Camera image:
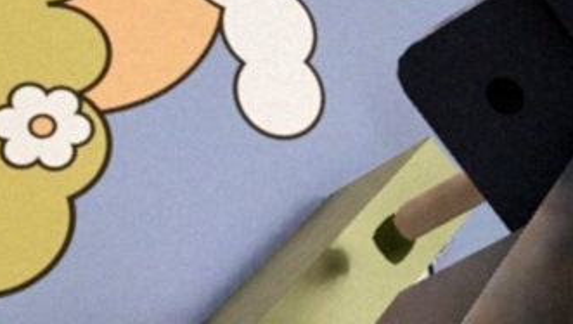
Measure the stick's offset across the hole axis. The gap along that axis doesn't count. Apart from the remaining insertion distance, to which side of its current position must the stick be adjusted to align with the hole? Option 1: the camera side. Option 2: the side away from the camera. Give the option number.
2
